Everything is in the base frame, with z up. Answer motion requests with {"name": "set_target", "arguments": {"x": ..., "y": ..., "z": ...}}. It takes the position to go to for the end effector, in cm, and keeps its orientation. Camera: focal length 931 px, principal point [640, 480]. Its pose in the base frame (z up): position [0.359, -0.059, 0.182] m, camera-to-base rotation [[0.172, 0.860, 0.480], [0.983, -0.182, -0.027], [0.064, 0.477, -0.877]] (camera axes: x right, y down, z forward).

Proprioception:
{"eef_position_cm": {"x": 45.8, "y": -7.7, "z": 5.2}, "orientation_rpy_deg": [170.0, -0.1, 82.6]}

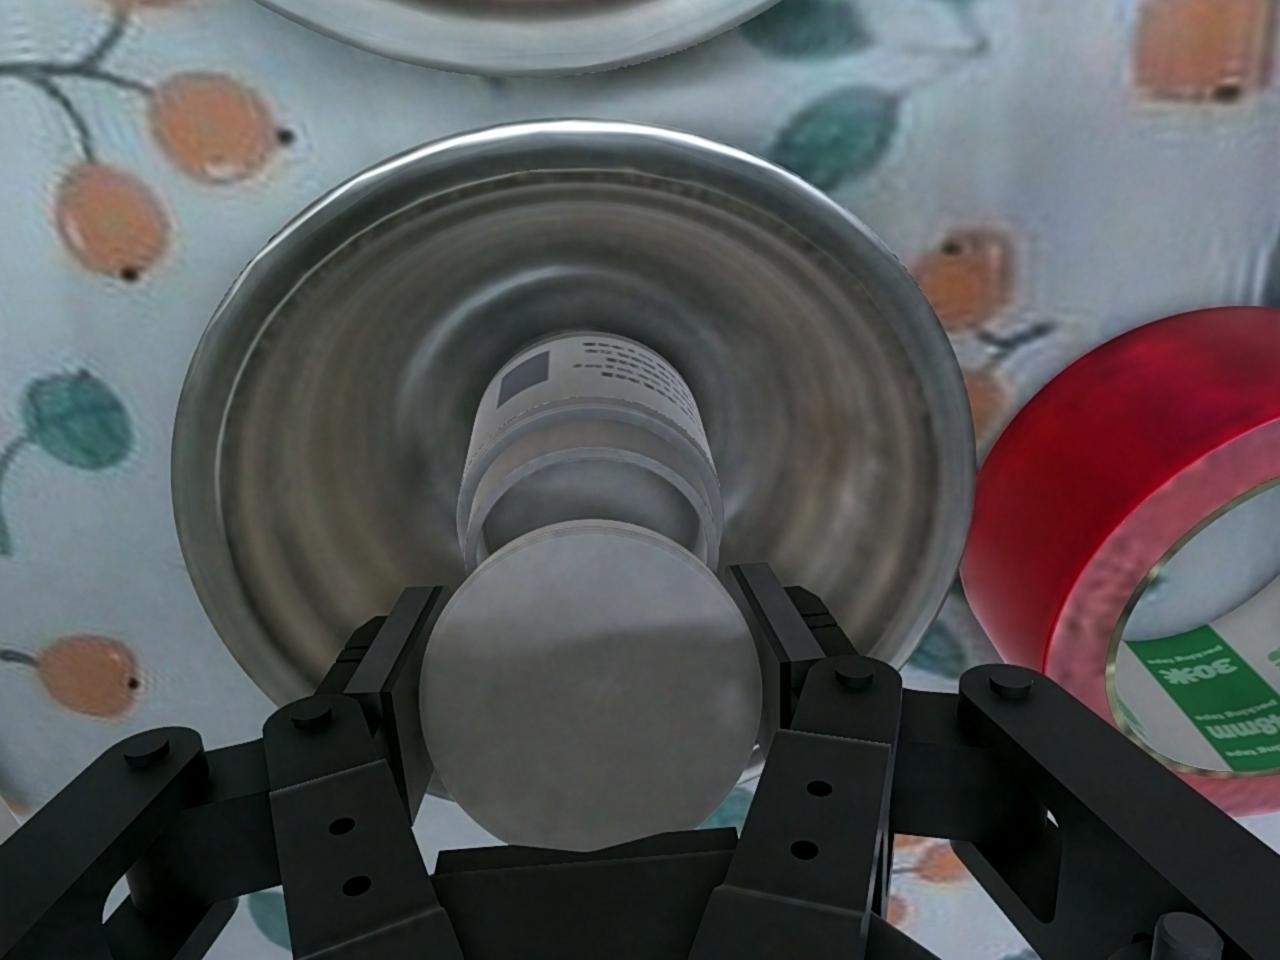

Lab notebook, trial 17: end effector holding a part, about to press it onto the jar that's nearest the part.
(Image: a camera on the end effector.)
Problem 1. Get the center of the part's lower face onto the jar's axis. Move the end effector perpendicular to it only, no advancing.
{"name": "set_target", "arguments": {"x": 44.6, "y": -7.4, "z": 5.2}}
